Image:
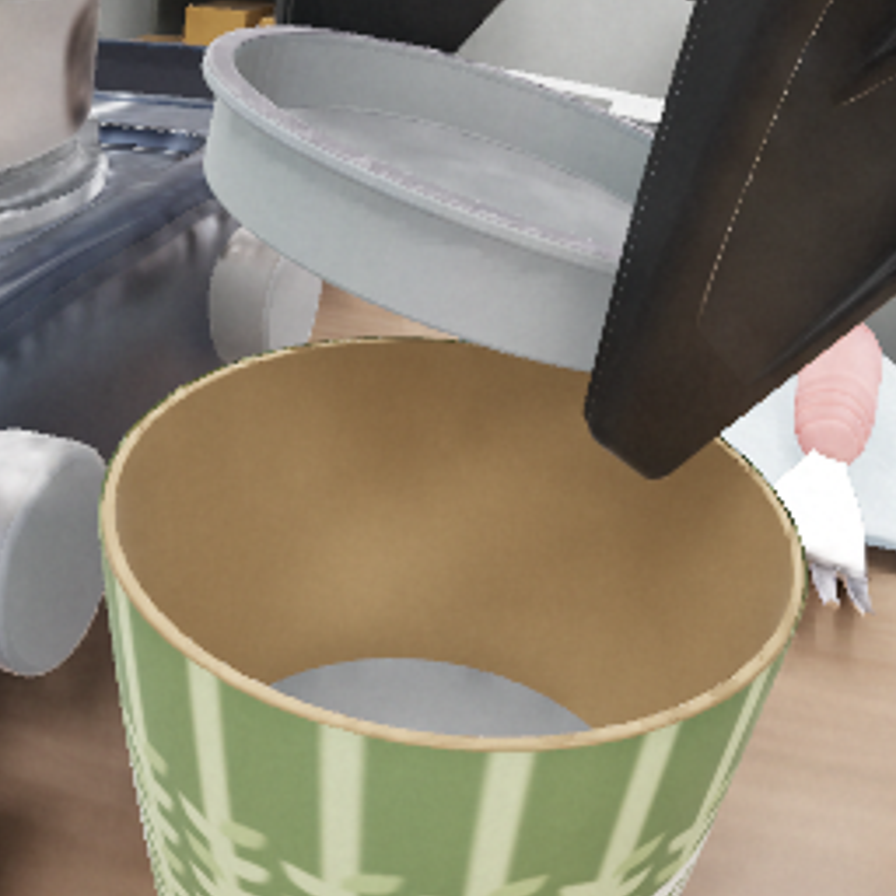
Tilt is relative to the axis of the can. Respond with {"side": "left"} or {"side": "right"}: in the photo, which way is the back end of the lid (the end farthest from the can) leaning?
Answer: {"side": "right"}
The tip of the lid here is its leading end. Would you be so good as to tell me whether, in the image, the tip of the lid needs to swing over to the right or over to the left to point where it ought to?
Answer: It needs to swing 11° over to the right.
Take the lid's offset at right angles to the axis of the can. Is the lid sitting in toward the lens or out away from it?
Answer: out
